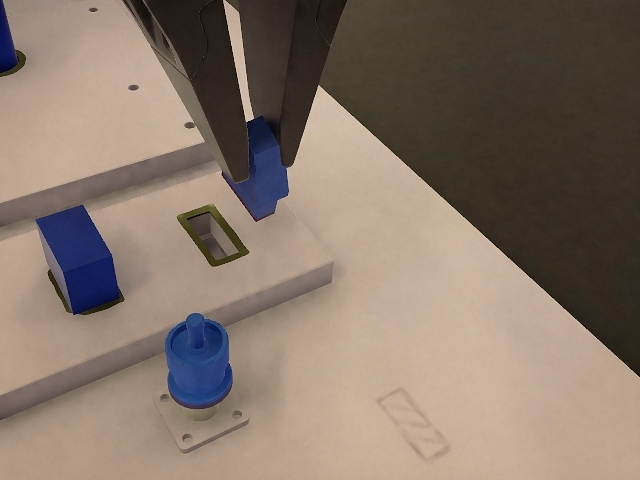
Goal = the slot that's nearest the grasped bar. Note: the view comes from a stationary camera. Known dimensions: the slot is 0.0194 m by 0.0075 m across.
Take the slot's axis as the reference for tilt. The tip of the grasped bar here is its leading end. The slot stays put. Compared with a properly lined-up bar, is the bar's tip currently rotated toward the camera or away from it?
The tip is rotated 16° away from the camera.

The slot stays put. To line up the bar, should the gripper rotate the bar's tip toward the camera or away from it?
Rotate the tip 16° toward the camera.

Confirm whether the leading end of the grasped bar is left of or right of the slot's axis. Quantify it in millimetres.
Right, 10 mm

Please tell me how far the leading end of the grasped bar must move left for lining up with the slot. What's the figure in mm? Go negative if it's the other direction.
10

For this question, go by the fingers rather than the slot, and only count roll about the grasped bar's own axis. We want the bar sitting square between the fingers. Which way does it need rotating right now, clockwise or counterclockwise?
It needs rotating clockwise, by 8°.

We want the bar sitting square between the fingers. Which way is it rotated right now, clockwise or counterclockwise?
Right now it's rotated counterclockwise, by 8°.

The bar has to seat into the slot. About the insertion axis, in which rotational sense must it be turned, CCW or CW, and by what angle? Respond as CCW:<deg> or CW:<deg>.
CW:6

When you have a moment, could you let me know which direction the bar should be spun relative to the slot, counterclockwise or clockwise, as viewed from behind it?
Clockwise

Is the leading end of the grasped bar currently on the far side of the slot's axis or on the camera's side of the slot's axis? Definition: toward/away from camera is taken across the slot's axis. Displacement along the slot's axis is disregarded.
Far side

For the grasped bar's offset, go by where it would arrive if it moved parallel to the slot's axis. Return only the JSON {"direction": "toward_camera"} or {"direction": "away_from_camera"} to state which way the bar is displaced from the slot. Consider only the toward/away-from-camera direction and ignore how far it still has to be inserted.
{"direction": "away_from_camera"}

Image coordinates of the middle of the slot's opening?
(212, 234)

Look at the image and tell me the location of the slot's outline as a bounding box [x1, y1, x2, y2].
[185, 210, 240, 261]

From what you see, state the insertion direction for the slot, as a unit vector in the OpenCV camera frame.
[-0.06, 0.73, 0.68]

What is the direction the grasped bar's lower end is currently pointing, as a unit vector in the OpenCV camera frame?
[-0.18, 0.50, 0.84]

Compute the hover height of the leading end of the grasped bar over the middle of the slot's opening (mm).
9 mm

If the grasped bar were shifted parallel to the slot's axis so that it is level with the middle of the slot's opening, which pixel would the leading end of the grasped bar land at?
(247, 217)
